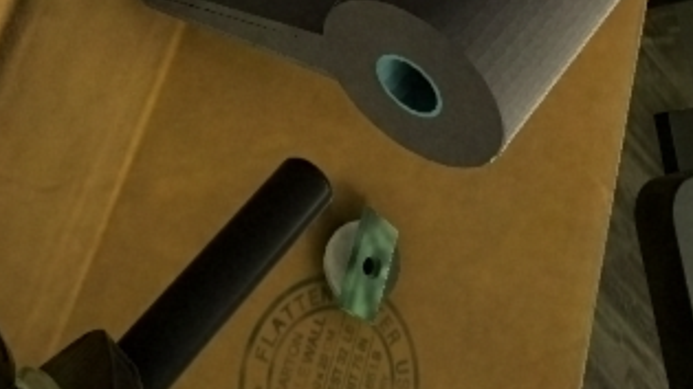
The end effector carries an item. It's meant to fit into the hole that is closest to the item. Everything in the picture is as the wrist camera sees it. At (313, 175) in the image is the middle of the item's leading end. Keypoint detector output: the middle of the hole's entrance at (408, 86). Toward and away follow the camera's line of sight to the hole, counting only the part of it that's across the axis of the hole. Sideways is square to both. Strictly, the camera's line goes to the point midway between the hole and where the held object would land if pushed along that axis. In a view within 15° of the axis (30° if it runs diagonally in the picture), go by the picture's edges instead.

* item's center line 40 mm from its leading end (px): (151, 357)
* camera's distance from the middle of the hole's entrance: 18.7 cm
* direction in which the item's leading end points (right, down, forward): [0.61, -0.58, 0.55]

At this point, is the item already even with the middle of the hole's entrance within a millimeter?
no
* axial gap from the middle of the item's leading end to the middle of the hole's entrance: 23.8 mm
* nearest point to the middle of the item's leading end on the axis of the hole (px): (328, 176)
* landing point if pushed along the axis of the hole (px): (392, 86)

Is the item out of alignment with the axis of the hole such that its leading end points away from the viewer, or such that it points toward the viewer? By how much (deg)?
away, 1°

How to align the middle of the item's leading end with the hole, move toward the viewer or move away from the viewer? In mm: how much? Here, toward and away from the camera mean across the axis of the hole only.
toward, 3.9 mm

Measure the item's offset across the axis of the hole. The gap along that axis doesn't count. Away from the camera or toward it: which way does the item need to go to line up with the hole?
toward

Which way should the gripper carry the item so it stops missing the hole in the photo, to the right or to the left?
It should carry it to the right.

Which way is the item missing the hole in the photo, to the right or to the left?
It's missing it to the left.

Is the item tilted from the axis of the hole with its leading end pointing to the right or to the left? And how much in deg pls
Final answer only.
left, 1°
